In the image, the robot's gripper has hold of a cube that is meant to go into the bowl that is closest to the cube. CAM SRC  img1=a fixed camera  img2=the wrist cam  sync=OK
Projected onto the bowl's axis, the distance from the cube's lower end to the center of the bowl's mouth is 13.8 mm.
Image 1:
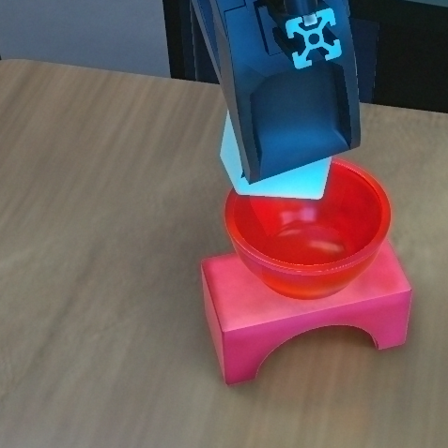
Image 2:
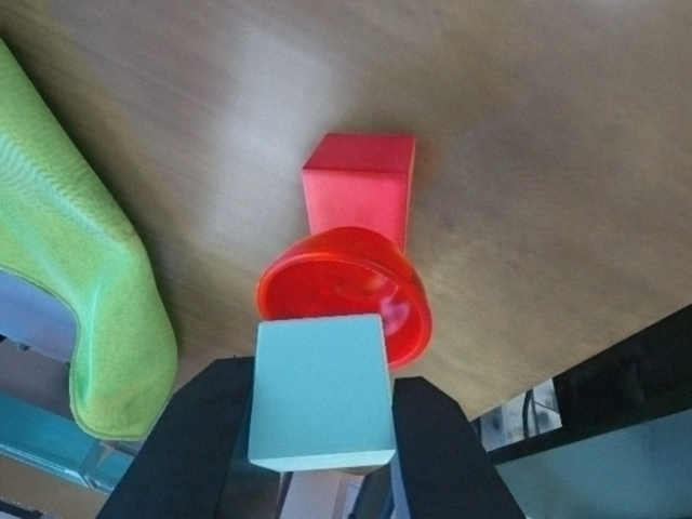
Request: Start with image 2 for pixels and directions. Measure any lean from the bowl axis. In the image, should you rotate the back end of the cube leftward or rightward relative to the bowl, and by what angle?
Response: Leftward, 19°

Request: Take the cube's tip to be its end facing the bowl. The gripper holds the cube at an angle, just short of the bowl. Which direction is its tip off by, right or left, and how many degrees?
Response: Left, 19 degrees

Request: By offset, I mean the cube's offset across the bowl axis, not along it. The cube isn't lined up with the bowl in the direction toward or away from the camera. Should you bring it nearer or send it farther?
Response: Farther

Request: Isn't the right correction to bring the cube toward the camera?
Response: No

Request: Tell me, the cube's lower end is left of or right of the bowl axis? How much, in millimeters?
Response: Left, 2.2 mm

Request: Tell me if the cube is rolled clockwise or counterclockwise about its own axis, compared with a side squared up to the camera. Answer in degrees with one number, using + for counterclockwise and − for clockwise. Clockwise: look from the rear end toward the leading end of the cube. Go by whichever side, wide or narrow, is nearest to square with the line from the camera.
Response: +4

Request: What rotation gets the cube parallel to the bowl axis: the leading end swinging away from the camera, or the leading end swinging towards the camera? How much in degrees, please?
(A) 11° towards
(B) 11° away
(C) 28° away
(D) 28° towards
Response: B
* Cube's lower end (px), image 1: (269, 178)
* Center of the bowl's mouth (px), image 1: (308, 208)
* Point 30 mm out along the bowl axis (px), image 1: (310, 127)
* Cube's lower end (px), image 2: (324, 339)
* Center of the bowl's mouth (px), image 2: (340, 321)
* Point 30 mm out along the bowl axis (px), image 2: (305, 436)
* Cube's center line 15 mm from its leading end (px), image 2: (327, 414)
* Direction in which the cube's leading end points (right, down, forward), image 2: [-0.06, -0.82, 0.56]
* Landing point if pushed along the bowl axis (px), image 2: (339, 293)
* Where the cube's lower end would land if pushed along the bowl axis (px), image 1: (270, 214)

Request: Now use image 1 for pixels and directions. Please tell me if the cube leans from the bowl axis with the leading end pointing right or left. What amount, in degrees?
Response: Left, 11°

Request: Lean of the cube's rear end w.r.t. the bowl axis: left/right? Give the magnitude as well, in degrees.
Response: Right, 11°

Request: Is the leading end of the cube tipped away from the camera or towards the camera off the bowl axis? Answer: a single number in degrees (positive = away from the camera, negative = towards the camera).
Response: -19

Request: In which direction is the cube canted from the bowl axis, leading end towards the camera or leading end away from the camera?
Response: Towards

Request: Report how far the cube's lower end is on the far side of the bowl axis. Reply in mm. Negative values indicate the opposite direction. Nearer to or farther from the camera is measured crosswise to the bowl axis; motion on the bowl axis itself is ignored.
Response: -2.3

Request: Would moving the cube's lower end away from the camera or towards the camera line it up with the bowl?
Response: Away
